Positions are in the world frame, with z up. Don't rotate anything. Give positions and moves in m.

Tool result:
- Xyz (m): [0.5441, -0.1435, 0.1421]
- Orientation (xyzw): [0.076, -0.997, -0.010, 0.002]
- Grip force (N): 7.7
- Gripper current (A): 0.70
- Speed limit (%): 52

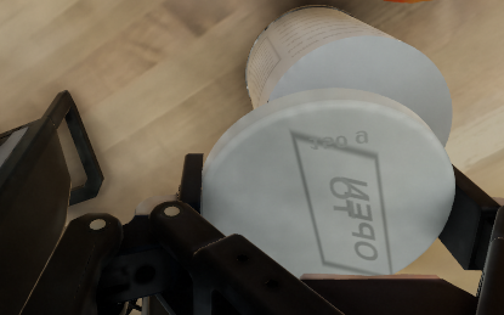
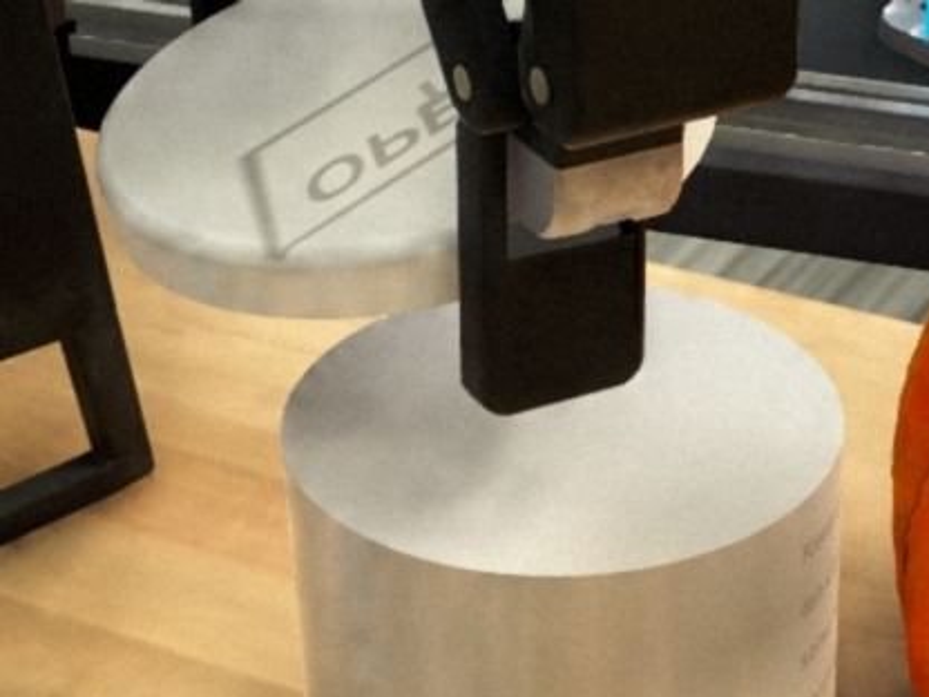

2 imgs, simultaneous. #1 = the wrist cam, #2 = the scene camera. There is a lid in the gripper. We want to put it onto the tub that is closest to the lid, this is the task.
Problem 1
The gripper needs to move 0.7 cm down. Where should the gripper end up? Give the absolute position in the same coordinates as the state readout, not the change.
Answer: [0.5441, -0.1435, 0.1351]

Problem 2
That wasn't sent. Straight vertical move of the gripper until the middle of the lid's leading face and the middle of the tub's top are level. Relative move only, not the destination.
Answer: [0.0000, 0.0000, -0.0328]
